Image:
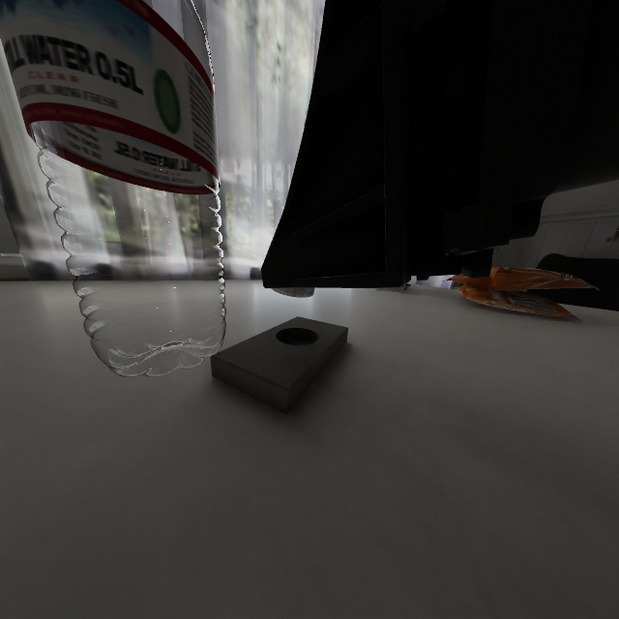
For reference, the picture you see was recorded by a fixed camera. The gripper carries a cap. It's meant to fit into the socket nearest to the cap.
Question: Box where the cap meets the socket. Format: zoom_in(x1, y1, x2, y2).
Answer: zoom_in(240, 260, 340, 360)
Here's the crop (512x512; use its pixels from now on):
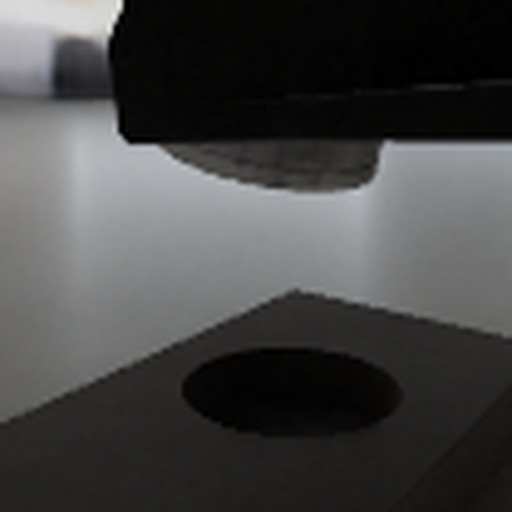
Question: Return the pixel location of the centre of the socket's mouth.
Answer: [293, 387]
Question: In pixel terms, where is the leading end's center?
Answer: [267, 151]
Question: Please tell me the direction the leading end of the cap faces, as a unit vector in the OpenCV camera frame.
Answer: [-0.20, 0.91, 0.37]
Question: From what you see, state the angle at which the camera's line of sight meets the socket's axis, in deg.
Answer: 67
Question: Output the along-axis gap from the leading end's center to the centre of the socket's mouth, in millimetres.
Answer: 32
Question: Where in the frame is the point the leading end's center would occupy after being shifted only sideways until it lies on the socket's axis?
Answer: [303, 153]
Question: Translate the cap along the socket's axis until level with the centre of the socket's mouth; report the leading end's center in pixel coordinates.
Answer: [259, 385]
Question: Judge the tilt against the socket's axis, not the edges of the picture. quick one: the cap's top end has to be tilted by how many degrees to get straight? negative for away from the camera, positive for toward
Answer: -8°
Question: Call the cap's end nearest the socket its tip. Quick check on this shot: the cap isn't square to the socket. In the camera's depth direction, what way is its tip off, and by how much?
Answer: Away from the camera, 8°
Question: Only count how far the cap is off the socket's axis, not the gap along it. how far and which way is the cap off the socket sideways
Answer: 5 mm left
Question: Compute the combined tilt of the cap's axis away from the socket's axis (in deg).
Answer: 11
